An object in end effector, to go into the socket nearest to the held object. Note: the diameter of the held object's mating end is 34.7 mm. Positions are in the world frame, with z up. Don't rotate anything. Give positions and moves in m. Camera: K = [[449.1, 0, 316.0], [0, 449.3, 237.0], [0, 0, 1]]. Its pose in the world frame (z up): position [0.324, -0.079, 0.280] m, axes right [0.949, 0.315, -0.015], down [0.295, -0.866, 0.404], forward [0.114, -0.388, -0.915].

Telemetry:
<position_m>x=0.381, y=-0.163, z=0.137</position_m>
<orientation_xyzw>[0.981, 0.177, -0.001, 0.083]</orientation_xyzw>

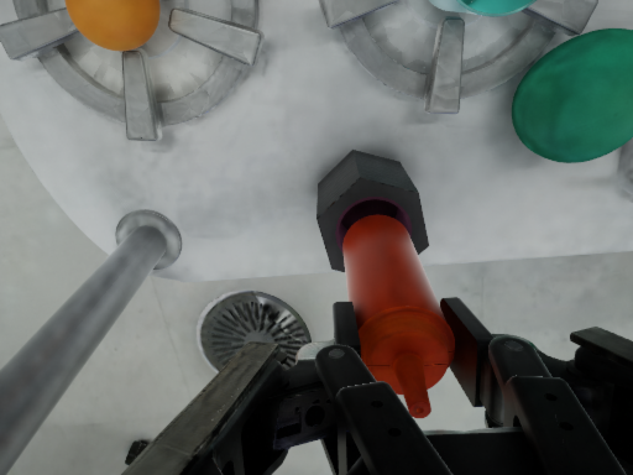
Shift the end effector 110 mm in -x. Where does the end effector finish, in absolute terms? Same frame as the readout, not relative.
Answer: x=0.271, y=-0.163, z=0.137
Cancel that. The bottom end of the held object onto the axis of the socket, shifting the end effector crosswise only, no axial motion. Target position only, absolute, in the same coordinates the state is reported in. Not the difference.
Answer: x=0.379, y=-0.159, z=0.137
